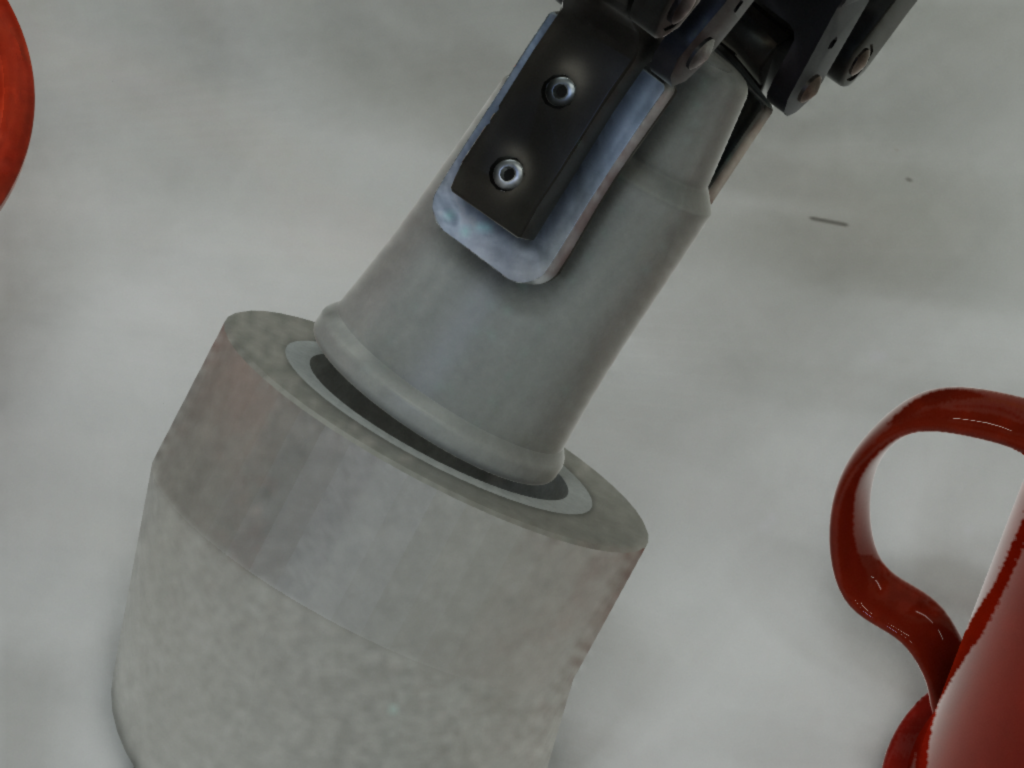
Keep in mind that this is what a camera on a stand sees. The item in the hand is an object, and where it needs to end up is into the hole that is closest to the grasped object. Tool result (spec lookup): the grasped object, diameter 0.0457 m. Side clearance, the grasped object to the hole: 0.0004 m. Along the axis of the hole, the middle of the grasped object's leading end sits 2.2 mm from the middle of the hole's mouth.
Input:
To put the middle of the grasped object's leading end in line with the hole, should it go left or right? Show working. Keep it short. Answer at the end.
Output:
Leading end at (430, 405), hole at (439, 426)
Gap along the axis ≈ 2.2 mm
Pushed straight in, it lands at (424, 417)
Its miss has a component of 17.3 px left
Scale that way ≈ 6.31 px/mm
Offset = 17.3 / 6.31 = 2.7 mm
Final answer: Right

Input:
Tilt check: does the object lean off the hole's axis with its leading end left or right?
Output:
Left

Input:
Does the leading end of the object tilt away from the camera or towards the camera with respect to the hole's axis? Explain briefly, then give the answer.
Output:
Leading end at (430, 405)
20 mm back along its center line: (499, 303)
If it were straight, that would be at (489, 295)
The difference has a component of 0.7 px towards the camera
At about 1.12 px/mm, that's 0.7 / 1.12 = 0.6 mm
Its tail end leans asin(0.6 / 20) = 2° that way, so its leading end points away from the camera
Final answer: Away
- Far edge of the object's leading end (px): (447, 376)
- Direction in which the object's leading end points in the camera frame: [-0.55, 0.81, 0.22]
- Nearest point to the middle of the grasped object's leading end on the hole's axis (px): (446, 414)
